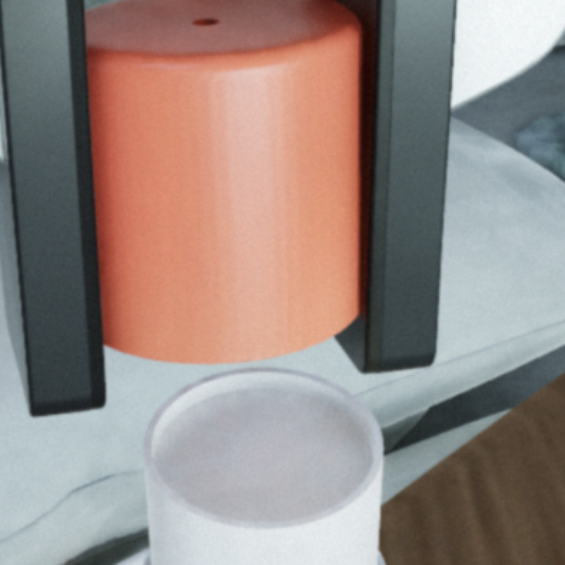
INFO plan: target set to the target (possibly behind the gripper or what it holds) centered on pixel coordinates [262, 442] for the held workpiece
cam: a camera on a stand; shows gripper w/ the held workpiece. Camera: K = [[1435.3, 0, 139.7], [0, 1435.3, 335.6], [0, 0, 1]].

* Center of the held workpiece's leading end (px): (216, 301)
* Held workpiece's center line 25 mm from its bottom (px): (206, 30)
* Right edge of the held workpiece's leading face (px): (362, 297)
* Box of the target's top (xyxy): [143, 366, 383, 528]
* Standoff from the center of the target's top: 15 mm
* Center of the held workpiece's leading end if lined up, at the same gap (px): (262, 322)
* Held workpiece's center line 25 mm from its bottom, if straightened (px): (209, 54)
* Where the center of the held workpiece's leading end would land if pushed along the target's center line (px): (219, 420)
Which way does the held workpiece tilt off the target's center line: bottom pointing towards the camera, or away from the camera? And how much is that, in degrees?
Towards, 13 degrees
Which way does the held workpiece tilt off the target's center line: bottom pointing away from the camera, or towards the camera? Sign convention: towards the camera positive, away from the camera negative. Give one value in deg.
13
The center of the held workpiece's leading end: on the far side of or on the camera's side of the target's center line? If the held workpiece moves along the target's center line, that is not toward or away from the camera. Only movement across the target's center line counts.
Far side
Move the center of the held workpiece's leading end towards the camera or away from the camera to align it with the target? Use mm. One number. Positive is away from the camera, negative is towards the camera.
-3
